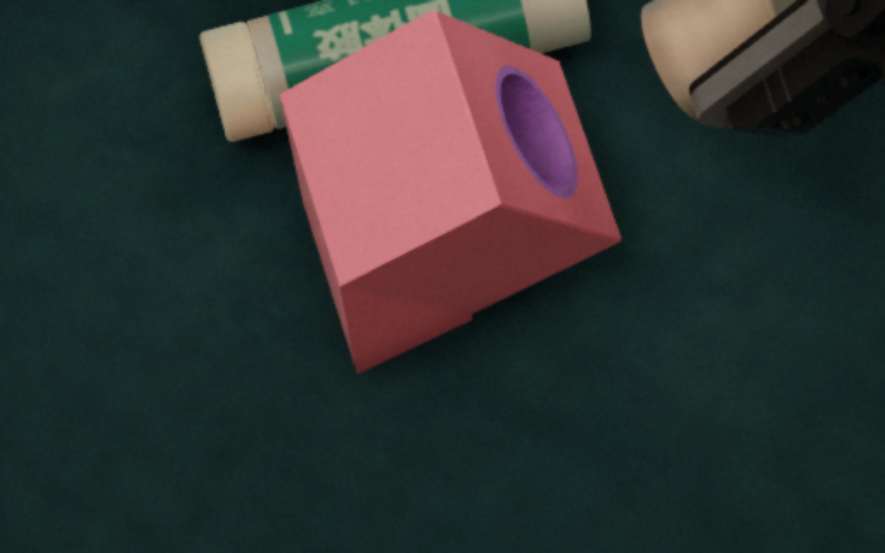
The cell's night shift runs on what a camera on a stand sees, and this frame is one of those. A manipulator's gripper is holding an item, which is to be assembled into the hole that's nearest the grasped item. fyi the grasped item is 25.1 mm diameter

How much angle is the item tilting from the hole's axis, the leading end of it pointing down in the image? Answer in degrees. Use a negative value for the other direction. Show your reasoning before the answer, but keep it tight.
Leading end at (672, 62)
20 mm back along its center line: (762, 18)
If it were straight, that would be at (760, 16)
The difference has a component of 2.5 px down in the image
At about 5.16 px/mm, that's 2.5 / 5.16 = 0.5 mm
Its rear end leans asin(0.5 / 20) = 1° that way, so its leading end points up in the image
So: -1
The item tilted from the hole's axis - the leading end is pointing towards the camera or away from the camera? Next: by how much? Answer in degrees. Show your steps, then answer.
If it were straight, the item would be seen about 72° from end-on
It's seen about 73° from end-on
Its rear end leans 73 - 72 = 1° away from the camera, so its leading end points towards the camera
So: Towards, 1 degree
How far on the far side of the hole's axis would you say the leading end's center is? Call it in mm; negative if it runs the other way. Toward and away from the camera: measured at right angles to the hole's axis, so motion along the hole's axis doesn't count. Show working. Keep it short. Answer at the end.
Leading end at (672, 62), hole at (537, 131)
Gap along the axis ≈ 30.4 mm
Pushed straight in, it lands at (545, 128)
Its miss has a component of 8.7 px away from the camera
Scale that way ≈ 1.83 px/mm
Offset = 8.7 / 1.83 = 4.8 mm
So: 4.8
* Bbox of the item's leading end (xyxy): [640, 4, 704, 120]
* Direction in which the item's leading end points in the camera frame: [-0.83, 0.39, 0.40]
